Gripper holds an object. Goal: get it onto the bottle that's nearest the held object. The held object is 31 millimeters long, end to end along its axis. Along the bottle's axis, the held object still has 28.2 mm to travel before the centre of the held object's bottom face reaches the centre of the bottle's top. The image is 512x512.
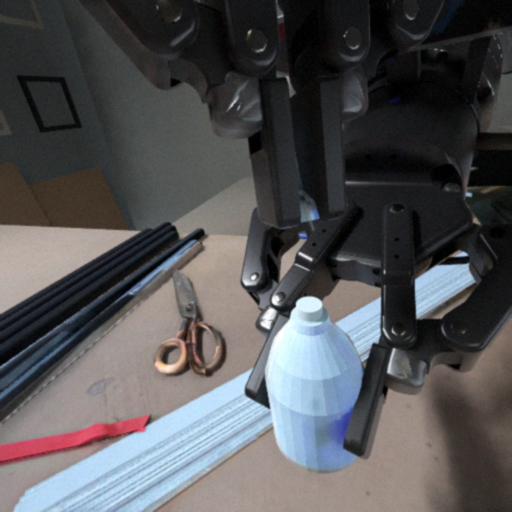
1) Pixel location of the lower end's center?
(300, 222)

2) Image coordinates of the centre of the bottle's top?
(308, 304)

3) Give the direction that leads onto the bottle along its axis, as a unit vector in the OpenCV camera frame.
[0.12, 0.88, 0.45]

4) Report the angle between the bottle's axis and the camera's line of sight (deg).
53

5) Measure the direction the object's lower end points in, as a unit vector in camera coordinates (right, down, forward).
[0.20, 0.98, 0.09]

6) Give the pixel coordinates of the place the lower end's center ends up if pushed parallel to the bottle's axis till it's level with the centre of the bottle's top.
(304, 295)

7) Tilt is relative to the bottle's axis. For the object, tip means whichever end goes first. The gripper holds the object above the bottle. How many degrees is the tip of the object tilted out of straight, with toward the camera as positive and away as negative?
+21°

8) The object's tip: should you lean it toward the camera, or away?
away

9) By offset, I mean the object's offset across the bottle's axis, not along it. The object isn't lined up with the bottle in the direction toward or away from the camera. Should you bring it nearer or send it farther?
Nearer

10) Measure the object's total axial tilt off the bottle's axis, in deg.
22
